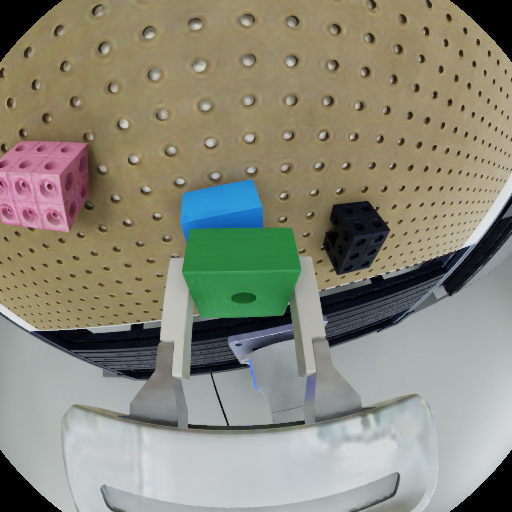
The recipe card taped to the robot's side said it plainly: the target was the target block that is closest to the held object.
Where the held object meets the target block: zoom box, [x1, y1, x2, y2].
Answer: [100, 160, 300, 360]
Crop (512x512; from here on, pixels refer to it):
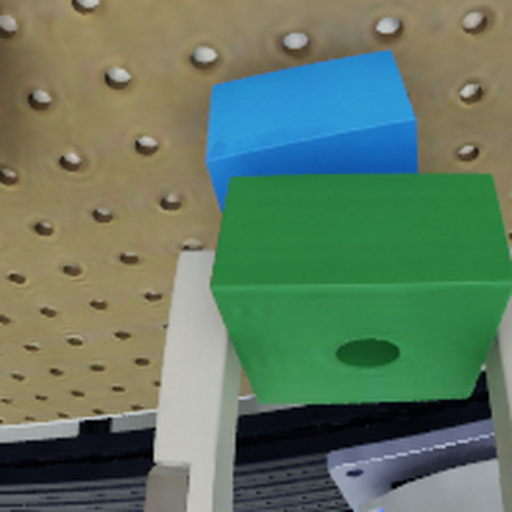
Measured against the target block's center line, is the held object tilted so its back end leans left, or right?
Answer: left
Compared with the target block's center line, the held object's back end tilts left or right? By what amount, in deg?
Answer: left, 8°
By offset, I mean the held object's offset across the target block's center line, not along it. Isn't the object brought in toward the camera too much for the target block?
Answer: No
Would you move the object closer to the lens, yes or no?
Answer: Yes
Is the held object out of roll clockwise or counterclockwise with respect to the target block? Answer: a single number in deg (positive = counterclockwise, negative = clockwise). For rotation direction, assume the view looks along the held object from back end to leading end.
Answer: -5
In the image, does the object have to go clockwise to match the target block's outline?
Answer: No.
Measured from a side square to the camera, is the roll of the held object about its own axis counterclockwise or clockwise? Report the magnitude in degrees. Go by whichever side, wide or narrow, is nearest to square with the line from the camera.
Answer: 0°
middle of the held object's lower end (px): (361, 253)
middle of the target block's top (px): (321, 226)
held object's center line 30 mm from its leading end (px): (363, 352)
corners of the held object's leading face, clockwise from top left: (228, 175), (492, 172), (459, 309), (264, 312)
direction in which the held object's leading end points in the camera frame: [-0.05, -0.79, 0.61]
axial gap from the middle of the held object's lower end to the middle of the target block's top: 8.5 mm
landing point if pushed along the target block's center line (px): (356, 229)
